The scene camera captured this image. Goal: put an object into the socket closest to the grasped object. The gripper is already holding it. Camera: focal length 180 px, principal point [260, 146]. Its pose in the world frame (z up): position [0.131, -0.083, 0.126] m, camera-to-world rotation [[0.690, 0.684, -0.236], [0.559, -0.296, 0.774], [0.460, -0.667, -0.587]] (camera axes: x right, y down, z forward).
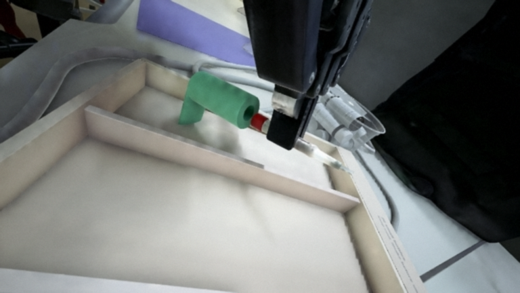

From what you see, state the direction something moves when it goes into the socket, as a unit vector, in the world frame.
[-0.96, 0.00, -0.26]

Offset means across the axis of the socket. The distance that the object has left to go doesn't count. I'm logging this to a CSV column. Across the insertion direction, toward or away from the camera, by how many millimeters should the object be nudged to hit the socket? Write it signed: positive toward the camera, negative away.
6.9

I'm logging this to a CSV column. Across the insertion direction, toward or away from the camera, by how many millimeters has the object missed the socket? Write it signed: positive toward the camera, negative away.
-6.9

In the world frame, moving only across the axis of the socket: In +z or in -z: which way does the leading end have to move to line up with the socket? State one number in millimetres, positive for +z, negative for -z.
4.8

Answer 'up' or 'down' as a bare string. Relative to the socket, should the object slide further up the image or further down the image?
up

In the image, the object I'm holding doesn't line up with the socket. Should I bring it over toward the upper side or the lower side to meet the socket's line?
upper
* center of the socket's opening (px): [248, 113]
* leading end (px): [253, 119]
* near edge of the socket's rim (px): [244, 110]
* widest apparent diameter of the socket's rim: 17 px
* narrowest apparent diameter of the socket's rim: 9 px
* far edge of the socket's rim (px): [252, 115]
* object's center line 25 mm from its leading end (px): [279, 133]
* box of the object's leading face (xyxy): [249, 112, 258, 125]
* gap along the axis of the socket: 2.4 mm
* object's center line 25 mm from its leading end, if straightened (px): [279, 133]
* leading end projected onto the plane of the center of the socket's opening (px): [251, 117]
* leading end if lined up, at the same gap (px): [251, 114]
